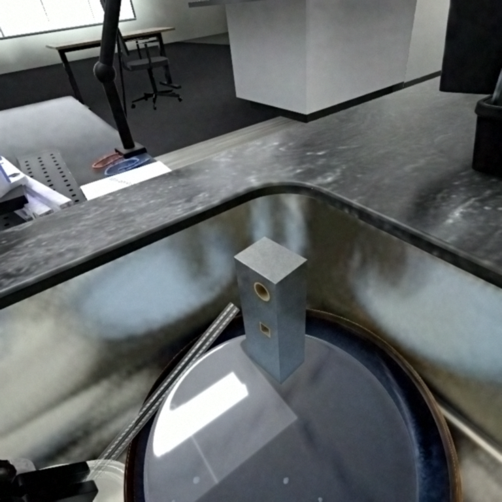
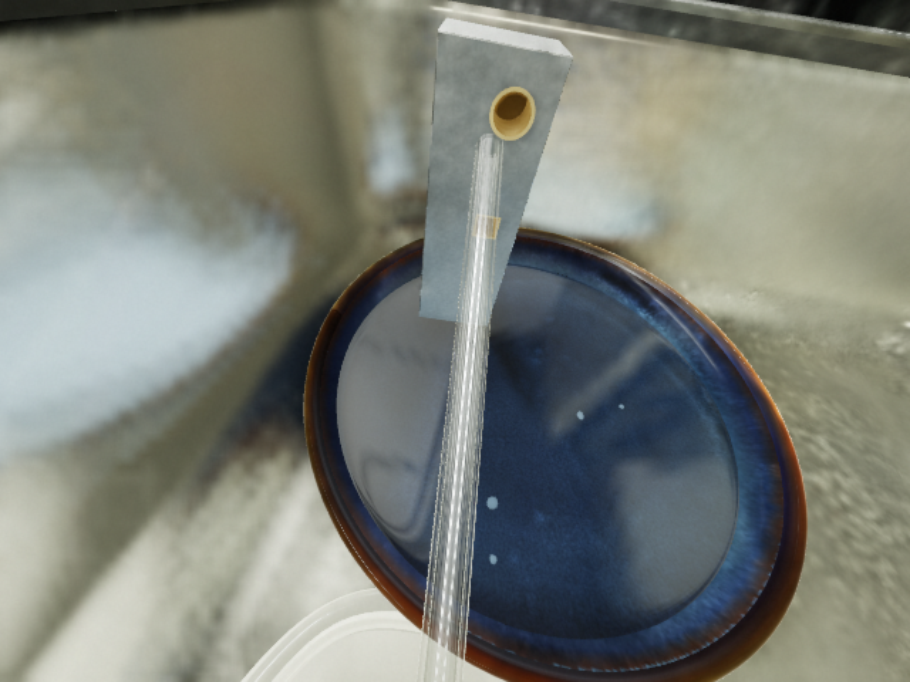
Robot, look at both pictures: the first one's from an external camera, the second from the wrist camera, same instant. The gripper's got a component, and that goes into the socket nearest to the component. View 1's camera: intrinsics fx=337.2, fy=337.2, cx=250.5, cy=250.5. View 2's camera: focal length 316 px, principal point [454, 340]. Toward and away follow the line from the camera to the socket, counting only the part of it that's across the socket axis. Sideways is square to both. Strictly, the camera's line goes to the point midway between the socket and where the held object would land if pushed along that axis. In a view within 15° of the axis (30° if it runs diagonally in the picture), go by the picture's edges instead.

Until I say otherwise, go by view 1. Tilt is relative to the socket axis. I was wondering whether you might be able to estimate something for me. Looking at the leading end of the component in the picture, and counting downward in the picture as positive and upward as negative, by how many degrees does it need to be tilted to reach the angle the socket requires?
+13°
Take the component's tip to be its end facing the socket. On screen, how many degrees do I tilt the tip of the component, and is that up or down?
13°, down
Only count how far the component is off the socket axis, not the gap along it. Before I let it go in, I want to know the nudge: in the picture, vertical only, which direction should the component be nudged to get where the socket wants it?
Down
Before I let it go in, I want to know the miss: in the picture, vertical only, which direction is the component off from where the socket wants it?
Up
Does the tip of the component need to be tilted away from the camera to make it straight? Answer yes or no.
yes
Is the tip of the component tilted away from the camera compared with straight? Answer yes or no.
no
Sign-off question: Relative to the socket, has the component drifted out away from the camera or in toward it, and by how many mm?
Out away from the camera, 7 mm
